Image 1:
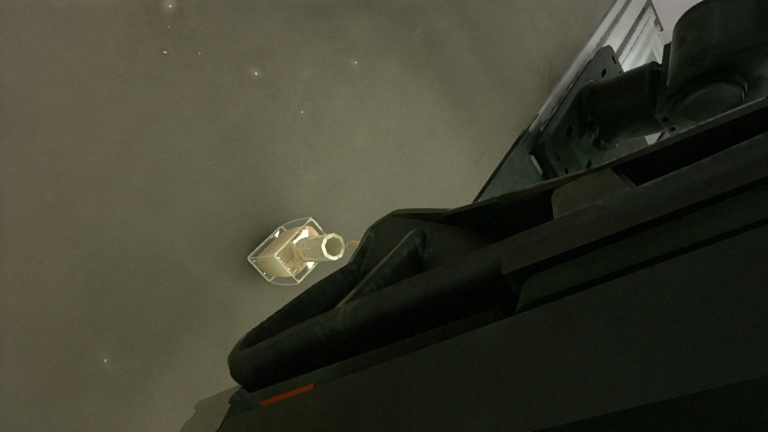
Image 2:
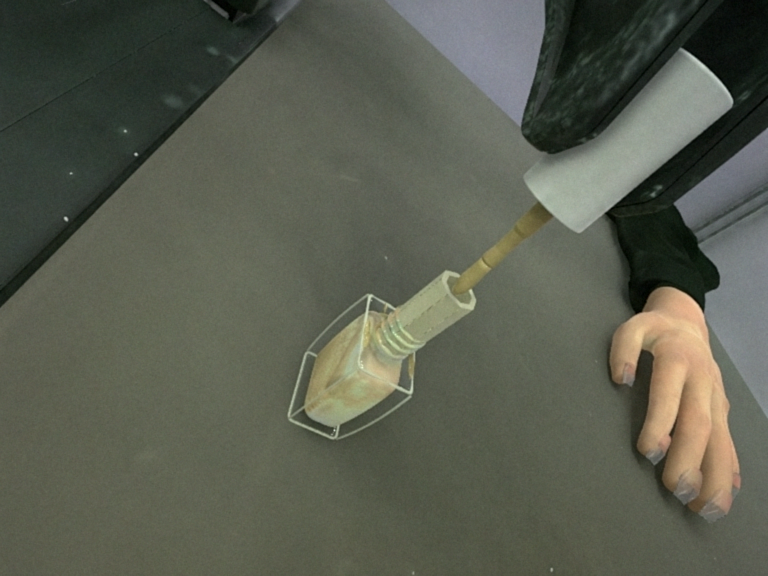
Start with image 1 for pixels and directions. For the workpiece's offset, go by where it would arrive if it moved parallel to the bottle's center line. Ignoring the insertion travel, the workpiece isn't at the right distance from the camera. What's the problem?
It's too far from the camera.
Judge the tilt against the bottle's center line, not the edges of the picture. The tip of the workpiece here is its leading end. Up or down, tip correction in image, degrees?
Down 5°
